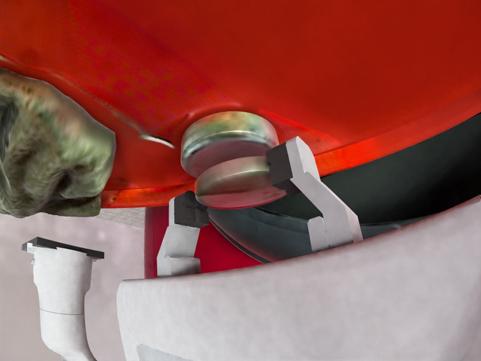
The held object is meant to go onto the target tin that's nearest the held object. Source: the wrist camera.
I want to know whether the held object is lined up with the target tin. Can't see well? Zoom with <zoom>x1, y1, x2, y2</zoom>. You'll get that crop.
<zoom>150, 60, 350, 260</zoom>
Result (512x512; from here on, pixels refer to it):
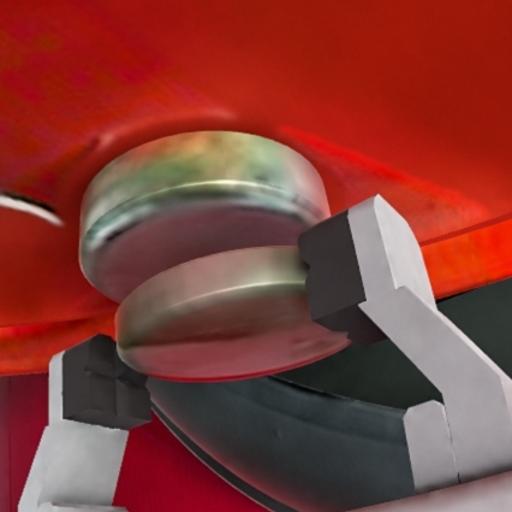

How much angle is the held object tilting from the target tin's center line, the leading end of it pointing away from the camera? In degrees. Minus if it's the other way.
-3

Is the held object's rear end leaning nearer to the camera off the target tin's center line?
No

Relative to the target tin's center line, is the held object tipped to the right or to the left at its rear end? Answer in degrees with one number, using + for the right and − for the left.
3

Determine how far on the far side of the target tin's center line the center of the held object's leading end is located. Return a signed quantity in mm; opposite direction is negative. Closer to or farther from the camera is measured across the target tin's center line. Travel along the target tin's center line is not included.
0

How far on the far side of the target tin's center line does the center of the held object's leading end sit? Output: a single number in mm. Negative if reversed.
0

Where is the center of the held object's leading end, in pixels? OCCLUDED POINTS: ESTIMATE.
(243, 307)

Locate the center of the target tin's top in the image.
(208, 263)

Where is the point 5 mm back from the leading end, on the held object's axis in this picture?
(246, 329)

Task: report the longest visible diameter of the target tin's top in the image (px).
256 px

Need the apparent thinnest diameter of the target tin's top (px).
131 px

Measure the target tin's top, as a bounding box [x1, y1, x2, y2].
[79, 186, 334, 318]

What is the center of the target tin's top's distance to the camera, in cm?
13.1 cm

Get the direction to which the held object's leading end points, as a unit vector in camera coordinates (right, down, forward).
[-0.15, -0.91, 0.38]

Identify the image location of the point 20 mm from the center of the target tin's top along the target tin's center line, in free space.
(216, 348)

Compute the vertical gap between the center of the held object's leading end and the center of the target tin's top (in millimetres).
12 mm

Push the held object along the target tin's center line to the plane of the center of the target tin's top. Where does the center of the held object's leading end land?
(237, 259)
